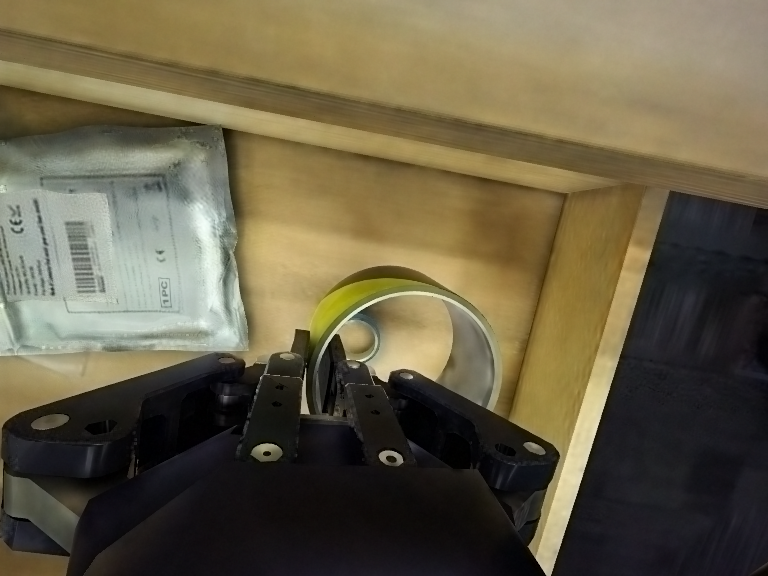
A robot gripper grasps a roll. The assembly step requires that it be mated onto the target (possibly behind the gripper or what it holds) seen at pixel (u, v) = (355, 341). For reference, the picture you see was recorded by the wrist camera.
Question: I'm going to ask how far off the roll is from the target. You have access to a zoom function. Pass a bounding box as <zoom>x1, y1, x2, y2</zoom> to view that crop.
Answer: <zoom>240, 230, 500, 490</zoom>
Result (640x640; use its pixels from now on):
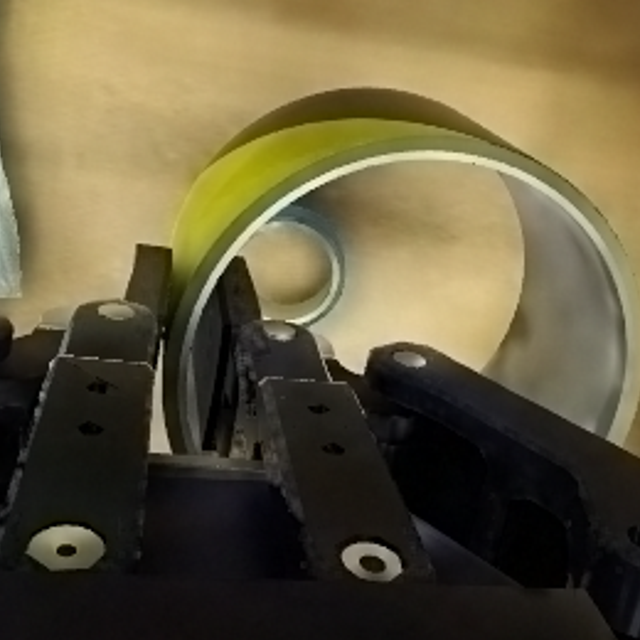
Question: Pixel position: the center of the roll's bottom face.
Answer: (360, 275)
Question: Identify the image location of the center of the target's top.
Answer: (284, 274)
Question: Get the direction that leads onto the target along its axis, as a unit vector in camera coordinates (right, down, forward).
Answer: [-0.01, -0.19, 0.98]
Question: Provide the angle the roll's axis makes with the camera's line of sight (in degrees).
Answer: 23°
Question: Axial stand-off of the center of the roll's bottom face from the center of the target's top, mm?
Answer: 50 mm
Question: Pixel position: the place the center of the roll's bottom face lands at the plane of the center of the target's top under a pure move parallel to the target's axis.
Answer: (357, 217)
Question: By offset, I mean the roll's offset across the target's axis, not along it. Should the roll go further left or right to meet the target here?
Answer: left
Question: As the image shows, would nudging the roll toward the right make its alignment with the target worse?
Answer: Yes
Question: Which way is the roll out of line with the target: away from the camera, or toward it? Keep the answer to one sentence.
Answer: It is out of line toward the camera.
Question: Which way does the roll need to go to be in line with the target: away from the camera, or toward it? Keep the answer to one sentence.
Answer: It needs to go away from the camera.
